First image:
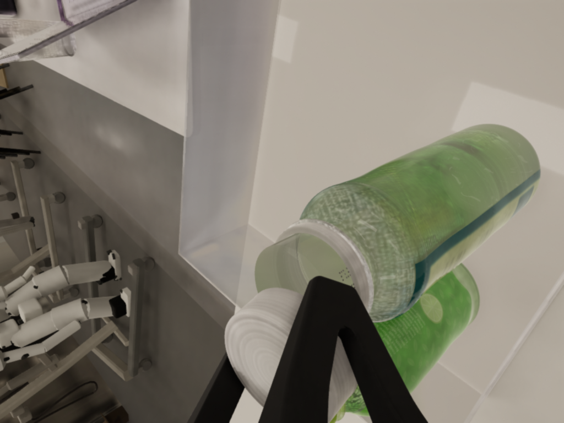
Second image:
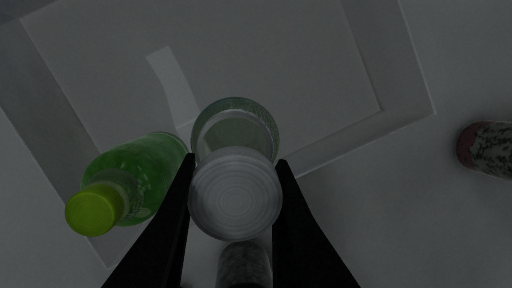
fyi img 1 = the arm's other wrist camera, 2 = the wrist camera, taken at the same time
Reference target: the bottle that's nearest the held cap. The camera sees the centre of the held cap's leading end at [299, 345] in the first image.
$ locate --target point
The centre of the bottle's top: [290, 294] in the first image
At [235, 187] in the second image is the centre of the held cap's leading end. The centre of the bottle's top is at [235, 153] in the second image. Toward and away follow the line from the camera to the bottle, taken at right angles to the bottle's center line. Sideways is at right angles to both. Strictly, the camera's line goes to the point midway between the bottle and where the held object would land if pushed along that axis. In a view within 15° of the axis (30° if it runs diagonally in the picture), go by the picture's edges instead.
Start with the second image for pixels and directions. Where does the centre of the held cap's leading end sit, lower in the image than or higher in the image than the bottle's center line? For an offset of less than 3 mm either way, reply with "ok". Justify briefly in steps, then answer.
Leading end at [235, 187], bottle at [235, 153]
Gap along the axis ≈ 8.1 mm
Pushed straight on, it lands at [235, 182]
Its miss has a component of 28.7 px toward the bottom of the picture
Scale that way ≈ 2.01 px/mm
Offset = 28.7 / 2.01 = 14.3 mm
=> lower
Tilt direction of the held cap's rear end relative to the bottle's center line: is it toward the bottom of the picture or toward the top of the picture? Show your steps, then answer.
Leading end at [235, 187]
10 mm back along its center line: [235, 198]
If it were straight, that would be at [235, 195]
The difference has a component of 2.9 px toward the bottom of the picture
At about 2.27 px/mm, that's 2.9 / 2.27 = 1.3 mm
Its rear end leans asin(1.3 / 10) = 7° that way, so its leading end points toward the top of the picture
=> down
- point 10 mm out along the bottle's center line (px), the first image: [268, 308]
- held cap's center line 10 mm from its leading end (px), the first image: [279, 366]
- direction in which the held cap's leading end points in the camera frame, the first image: [0.61, -0.38, 0.70]
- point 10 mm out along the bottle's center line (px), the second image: [235, 158]
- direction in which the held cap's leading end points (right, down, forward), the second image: [-0.09, -0.29, 0.95]
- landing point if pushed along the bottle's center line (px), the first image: [316, 332]
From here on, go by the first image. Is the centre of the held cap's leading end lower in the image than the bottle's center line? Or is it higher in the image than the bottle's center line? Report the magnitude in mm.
lower, 14.3 mm
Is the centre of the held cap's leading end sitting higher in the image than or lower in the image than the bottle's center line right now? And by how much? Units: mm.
lower, 14.3 mm
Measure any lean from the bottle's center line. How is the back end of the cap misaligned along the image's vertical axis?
Tilted down
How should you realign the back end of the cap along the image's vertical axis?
Tilt it up
